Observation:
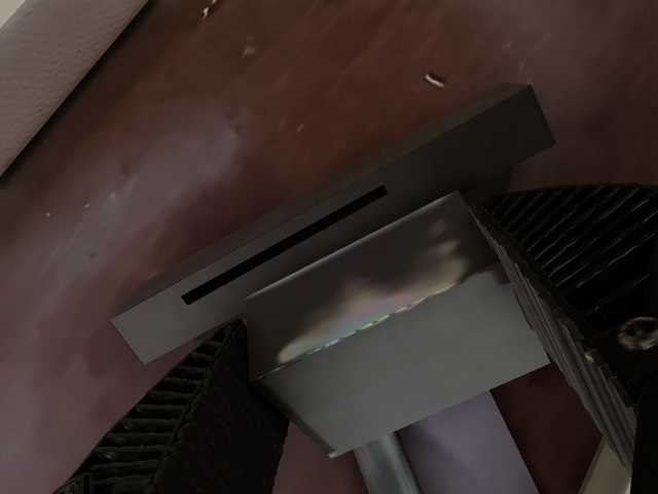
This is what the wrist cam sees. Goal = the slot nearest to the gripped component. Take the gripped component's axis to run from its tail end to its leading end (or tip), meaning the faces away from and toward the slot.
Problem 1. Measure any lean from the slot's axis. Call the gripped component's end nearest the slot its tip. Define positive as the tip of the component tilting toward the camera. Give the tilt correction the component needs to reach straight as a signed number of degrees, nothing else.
-19
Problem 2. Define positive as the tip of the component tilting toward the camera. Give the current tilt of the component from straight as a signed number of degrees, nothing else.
19
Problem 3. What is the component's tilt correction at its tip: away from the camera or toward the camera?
The tip needs 19° away from the camera.
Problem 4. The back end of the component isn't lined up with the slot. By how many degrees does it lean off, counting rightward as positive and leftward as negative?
+8°
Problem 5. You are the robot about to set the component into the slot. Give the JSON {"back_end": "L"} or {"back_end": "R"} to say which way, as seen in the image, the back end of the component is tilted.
{"back_end": "R"}
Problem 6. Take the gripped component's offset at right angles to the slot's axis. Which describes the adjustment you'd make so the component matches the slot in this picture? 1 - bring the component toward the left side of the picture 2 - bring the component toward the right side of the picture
1
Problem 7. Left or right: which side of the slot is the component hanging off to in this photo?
right
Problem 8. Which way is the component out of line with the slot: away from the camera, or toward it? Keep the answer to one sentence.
It is out of line toward the camera.
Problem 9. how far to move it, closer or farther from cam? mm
farther, 2 mm
